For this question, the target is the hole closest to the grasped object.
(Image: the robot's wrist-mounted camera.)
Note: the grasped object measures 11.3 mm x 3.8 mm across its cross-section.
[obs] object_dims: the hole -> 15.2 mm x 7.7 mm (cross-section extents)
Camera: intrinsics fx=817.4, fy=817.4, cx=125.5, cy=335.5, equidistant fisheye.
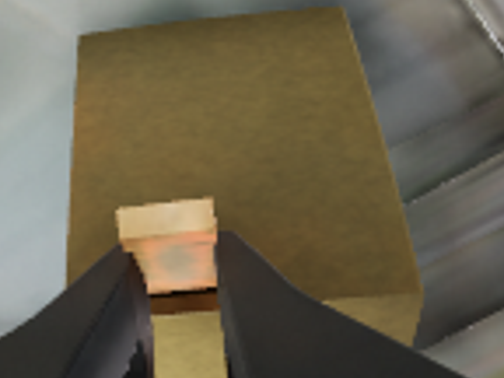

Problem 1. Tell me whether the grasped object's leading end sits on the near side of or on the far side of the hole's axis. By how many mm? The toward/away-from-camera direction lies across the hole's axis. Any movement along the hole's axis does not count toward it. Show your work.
Leading end at (184, 277), hole at (185, 275)
Gap along the axis ≈ 2.7 mm
Pushed straight in, it lands at (186, 287)
Its miss has a component of 12.3 px to the near side
Scale that way ≈ 5.28 px/mm
Offset = 12.3 / 5.28 = 2.3 mm
So: near side, 2.3 mm
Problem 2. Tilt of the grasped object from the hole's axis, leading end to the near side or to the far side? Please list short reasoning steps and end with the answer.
Leading end at (184, 277)
20 mm back along its center line: (171, 239)
If it were straight, that would be at (167, 191)
The difference has a component of 41.5 px to the near side
At about 5.9 px/mm, that's 41.5 / 5.9 = 7.0 mm
Its rear end leans asin(7.0 / 20) = 20° that way, so its leading end points to the far side
So: far side
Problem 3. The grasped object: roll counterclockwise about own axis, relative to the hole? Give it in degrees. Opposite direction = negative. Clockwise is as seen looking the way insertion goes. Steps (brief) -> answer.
Across its leading end, its midline runs from (147, 281) to (221, 273)
Matched to the hole, that would run from (147, 281) to (221, 274)
So it's rolled about 1° counterclockwise
So: 1
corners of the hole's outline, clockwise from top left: (136, 260), (232, 250), (236, 290), (137, 300)
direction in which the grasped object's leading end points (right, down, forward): [0.15, 0.18, 0.97]
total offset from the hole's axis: 2.3 mm
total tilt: 21°
